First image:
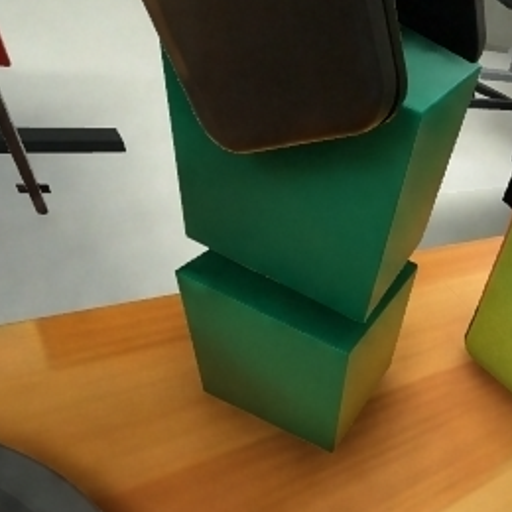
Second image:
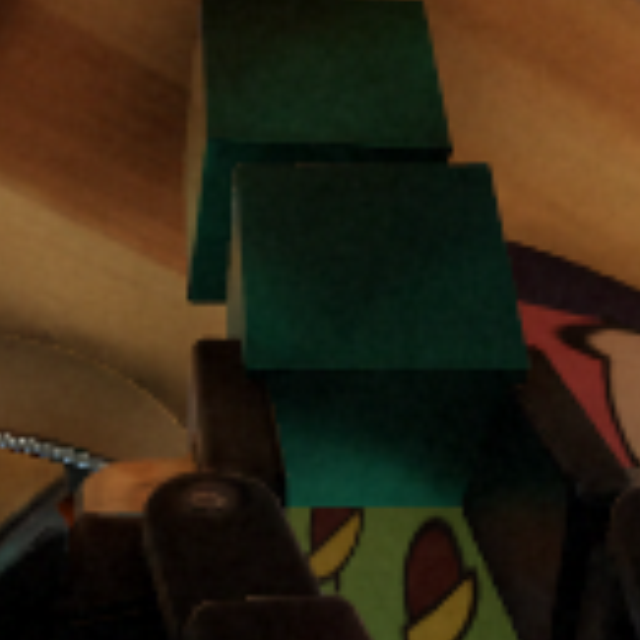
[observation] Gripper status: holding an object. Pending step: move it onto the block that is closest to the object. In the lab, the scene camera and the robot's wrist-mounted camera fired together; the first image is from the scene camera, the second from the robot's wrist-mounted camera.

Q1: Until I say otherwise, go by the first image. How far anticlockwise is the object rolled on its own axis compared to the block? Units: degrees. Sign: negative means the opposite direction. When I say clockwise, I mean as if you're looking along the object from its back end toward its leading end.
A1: 3
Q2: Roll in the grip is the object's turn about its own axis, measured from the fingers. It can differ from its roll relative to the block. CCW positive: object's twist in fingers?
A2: +2°
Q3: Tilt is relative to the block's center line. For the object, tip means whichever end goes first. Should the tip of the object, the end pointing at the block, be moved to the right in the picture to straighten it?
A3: Yes
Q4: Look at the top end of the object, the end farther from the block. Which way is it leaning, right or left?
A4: Right
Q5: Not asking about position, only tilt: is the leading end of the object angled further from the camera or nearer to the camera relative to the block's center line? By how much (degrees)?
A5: further, 1°
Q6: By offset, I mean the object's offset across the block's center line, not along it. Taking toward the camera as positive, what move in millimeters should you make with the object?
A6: 4.2 mm
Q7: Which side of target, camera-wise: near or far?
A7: Far.
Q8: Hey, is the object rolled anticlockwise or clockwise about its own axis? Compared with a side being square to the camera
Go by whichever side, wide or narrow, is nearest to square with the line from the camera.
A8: clockwise
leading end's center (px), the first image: (320, 239)
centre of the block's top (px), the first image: (311, 266)
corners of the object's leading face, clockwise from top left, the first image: (184, 237), (286, 171), (421, 241), (362, 325)
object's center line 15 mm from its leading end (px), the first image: (333, 149)
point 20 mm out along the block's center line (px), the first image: (318, 140)
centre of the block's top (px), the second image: (312, 231)
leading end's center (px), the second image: (349, 242)
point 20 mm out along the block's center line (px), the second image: (324, 354)
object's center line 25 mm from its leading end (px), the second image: (368, 412)
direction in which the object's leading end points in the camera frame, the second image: [0.01, -0.80, 0.60]
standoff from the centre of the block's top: 0.0027 m
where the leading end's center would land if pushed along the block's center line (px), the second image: (347, 227)
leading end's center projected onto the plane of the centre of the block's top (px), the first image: (319, 253)
